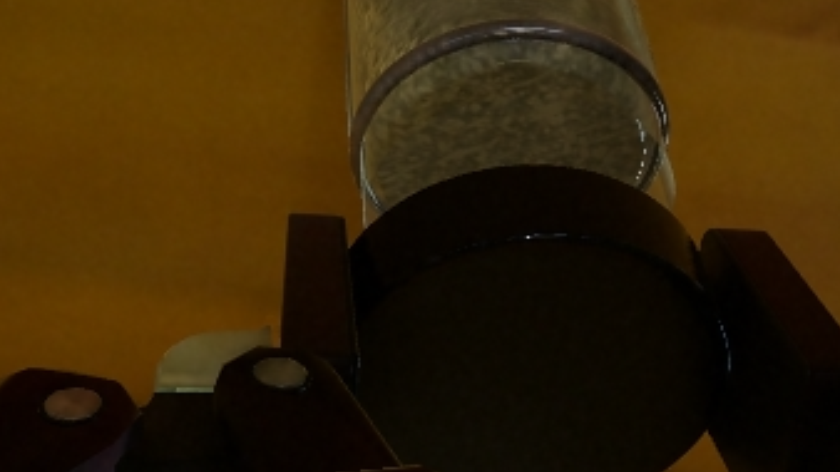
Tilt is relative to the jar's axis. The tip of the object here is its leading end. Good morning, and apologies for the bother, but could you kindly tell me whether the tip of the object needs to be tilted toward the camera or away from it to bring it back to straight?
Toward

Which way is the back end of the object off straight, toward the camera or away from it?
Toward the camera, by 7°.

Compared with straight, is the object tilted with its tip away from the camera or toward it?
It's tilted with its tip away from the camera.

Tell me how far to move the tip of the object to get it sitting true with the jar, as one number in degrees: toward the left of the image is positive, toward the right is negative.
-2°

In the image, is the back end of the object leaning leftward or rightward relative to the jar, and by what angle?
Rightward, 2°

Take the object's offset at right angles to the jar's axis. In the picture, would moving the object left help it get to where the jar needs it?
No

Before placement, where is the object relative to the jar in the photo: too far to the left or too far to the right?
It's too far to the left.

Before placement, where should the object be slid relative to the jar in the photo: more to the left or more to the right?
It should be slid more to the right.

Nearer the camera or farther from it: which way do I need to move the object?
Farther from it.

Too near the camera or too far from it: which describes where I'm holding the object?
Too near the camera.

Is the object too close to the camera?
Yes.
